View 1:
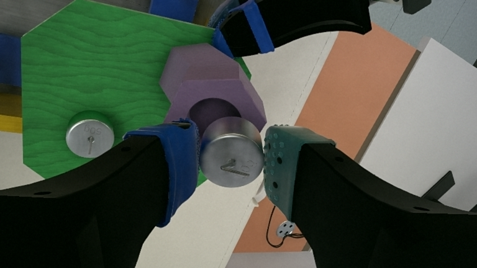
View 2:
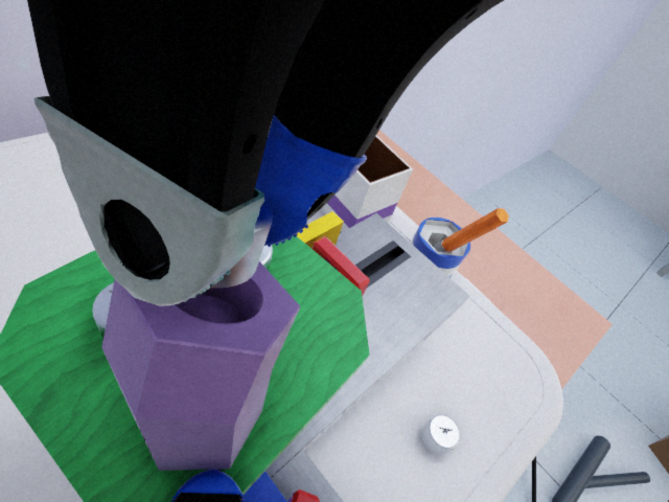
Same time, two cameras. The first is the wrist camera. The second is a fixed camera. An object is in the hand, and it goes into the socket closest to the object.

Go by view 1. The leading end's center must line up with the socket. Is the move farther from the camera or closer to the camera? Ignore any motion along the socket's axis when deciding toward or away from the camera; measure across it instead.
closer
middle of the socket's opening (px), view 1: [214, 124]
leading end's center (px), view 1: [231, 142]
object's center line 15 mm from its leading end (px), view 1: [231, 163]
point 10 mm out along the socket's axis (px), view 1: [212, 134]
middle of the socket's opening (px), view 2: [216, 289]
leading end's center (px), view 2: [203, 256]
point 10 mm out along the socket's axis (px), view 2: [226, 258]
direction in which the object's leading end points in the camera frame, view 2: [-0.35, 0.82, 0.44]
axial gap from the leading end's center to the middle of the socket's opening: 13 mm
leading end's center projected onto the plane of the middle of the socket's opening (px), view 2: [190, 299]
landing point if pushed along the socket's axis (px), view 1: [232, 128]
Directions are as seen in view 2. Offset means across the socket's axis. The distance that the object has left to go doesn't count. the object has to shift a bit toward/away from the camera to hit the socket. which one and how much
away, 6 mm
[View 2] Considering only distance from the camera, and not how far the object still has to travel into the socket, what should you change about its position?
Move it farther from the camera
